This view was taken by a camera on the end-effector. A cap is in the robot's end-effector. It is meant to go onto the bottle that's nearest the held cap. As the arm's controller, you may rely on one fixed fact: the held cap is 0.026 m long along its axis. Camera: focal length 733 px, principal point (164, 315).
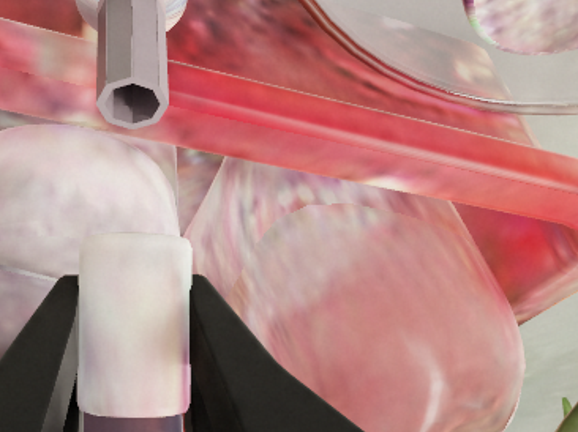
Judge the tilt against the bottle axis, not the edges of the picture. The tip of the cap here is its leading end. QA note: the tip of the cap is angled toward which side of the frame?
Right

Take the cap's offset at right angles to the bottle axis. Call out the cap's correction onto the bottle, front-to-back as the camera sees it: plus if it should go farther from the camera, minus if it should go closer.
+5.1 mm

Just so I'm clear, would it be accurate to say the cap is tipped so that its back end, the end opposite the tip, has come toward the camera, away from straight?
No
